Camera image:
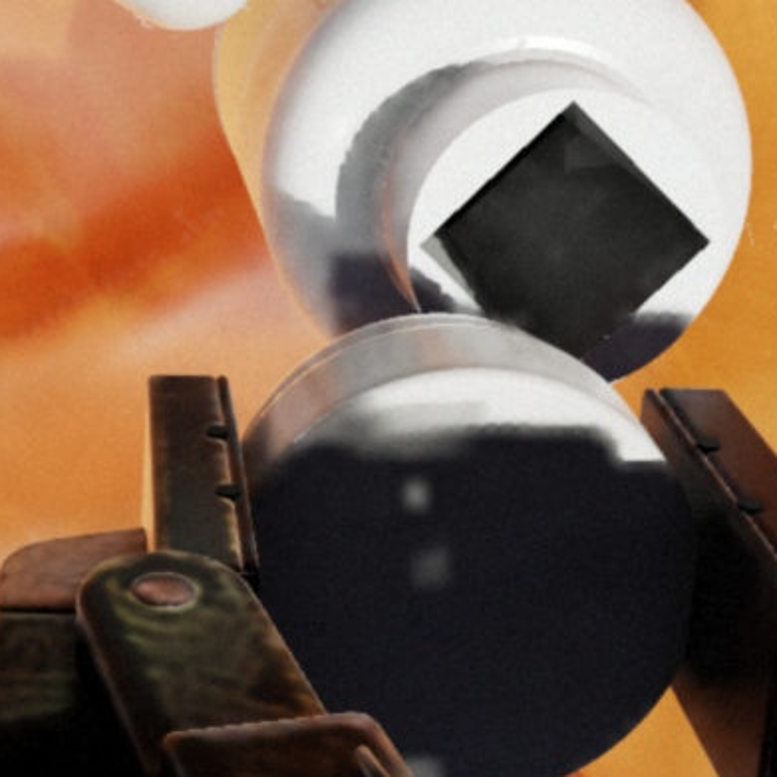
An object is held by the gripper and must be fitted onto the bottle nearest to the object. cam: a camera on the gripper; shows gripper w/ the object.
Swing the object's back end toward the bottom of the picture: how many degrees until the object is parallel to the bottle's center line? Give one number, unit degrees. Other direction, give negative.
-1
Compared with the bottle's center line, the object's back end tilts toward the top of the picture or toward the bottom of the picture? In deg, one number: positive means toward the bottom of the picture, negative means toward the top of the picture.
1
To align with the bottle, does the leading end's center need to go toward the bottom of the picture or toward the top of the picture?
up
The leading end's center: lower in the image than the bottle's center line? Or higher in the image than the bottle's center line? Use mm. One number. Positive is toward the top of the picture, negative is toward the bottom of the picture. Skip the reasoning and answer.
-17
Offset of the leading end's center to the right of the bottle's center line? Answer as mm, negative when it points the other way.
-18
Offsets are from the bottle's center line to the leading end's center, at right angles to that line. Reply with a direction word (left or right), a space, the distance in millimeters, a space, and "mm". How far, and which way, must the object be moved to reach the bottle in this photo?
right 18 mm
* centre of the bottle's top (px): (565, 244)
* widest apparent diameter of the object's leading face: 404 px
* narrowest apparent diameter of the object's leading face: 363 px
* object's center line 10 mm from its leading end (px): (448, 555)
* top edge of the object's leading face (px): (437, 313)
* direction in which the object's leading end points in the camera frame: [-0.01, -0.26, 0.97]
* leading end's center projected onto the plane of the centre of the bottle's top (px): (383, 404)
